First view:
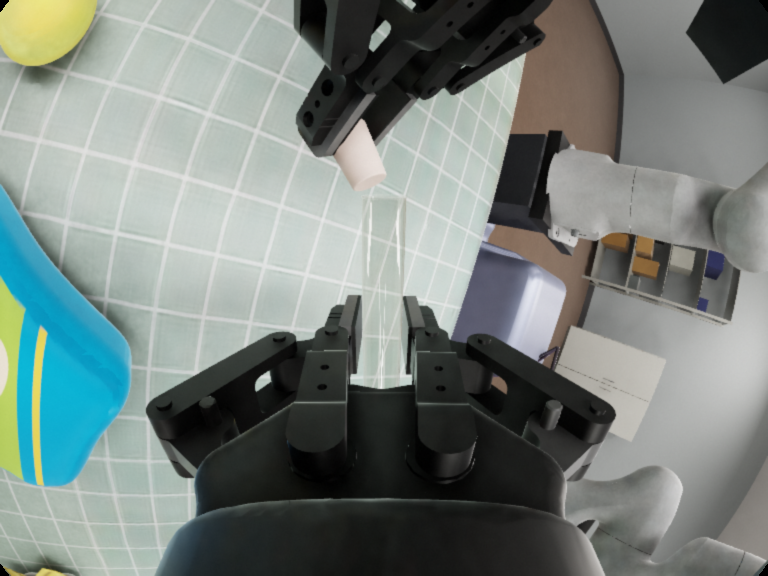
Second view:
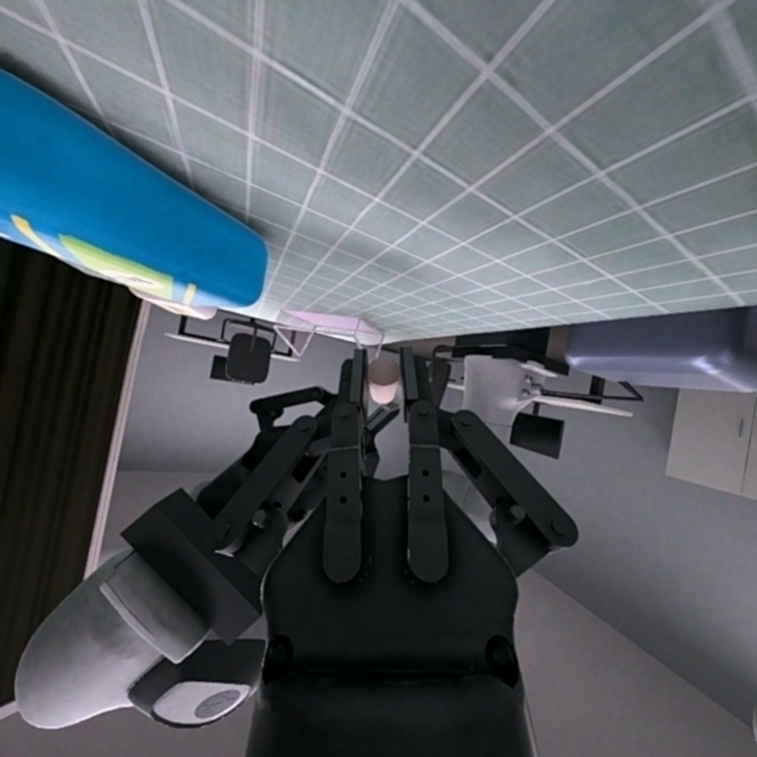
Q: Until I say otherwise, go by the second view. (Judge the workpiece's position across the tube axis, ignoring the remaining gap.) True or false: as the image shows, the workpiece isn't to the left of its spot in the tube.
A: False
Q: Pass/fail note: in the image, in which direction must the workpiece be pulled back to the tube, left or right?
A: Right
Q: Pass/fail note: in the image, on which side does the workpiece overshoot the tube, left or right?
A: Left
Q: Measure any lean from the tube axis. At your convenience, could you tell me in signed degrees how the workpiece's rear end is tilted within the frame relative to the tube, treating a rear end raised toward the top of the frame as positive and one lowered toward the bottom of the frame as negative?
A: +31°
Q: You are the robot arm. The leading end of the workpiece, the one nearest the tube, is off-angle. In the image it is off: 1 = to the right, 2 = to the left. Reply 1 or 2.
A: 1
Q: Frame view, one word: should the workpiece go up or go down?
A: down
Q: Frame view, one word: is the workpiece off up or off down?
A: up
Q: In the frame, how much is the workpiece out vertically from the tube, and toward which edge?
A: 2 mm, toward the top edge
